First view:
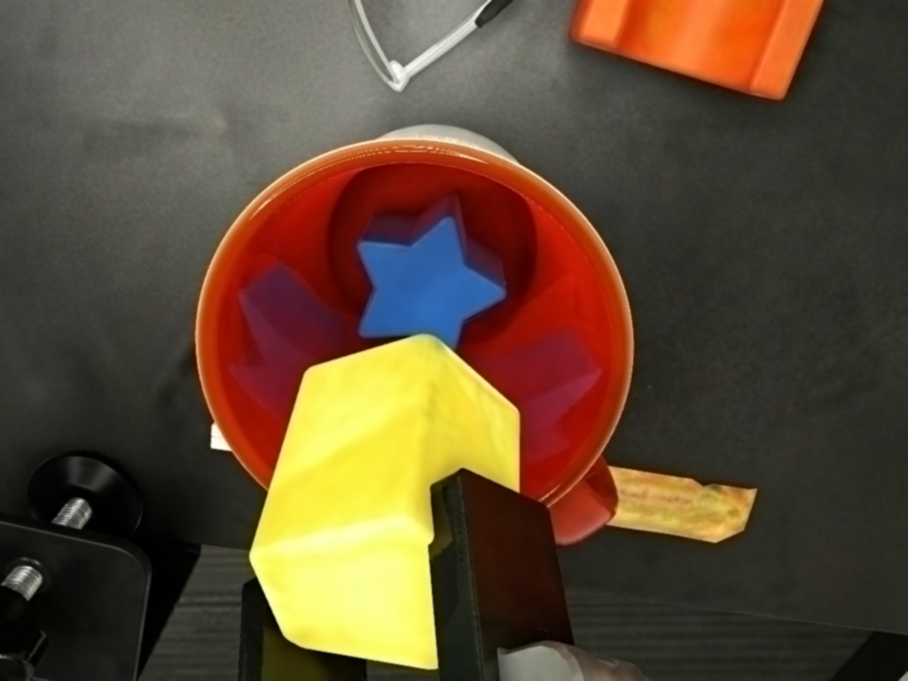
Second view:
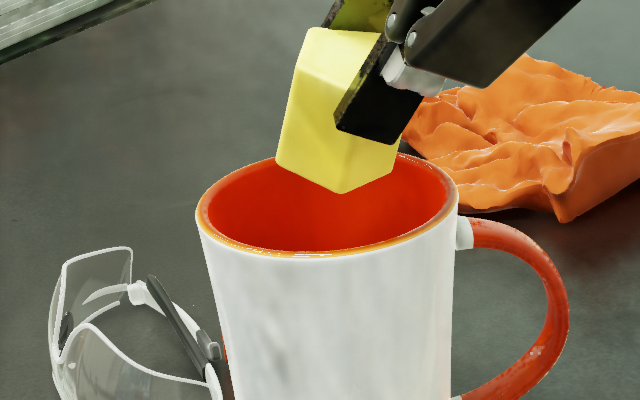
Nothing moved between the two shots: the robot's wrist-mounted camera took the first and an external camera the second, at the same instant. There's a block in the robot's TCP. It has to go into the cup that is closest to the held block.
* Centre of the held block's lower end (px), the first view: [407, 414]
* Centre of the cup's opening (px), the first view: [413, 364]
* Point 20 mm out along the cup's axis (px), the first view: [406, 405]
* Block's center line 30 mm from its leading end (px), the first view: [387, 549]
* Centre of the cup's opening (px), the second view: [326, 197]
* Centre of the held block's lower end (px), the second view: [331, 156]
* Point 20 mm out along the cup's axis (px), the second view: [321, 143]
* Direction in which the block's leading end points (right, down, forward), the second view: [-0.19, 0.78, 0.60]
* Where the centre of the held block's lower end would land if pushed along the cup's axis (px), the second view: [335, 199]
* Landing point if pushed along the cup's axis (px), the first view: [413, 380]
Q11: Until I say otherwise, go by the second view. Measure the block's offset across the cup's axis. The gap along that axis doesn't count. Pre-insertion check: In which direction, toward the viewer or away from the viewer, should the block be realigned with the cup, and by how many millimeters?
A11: Away from the viewer, 2 mm
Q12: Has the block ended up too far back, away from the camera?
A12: No
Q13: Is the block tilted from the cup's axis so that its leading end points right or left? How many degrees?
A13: Left, 15 degrees
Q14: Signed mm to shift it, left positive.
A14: 3 mm
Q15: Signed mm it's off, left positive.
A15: -3 mm
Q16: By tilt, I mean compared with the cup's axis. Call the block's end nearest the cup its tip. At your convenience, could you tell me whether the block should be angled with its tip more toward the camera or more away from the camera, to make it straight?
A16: Toward
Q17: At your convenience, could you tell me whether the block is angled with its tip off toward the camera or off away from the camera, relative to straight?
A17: Away
